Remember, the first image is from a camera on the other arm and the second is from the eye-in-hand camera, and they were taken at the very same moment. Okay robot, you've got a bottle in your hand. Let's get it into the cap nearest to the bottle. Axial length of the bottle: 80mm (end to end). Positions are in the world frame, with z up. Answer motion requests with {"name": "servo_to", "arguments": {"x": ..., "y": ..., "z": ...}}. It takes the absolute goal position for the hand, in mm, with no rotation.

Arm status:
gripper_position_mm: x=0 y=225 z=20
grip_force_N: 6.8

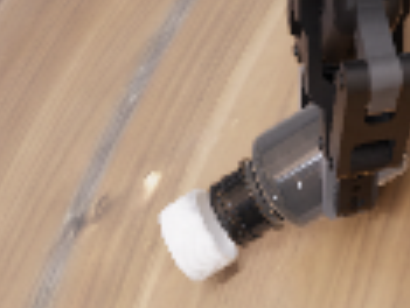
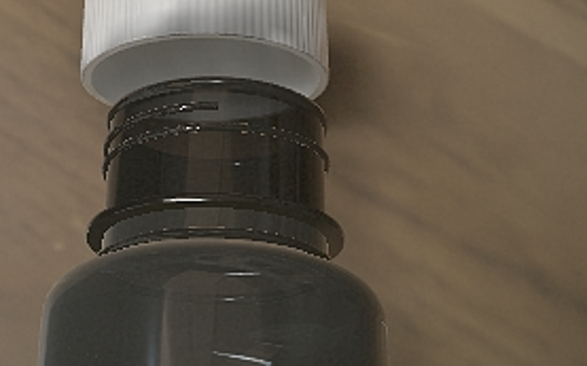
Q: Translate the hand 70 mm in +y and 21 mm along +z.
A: {"name": "servo_to", "arguments": {"x": 0, "y": 295, "z": 41}}
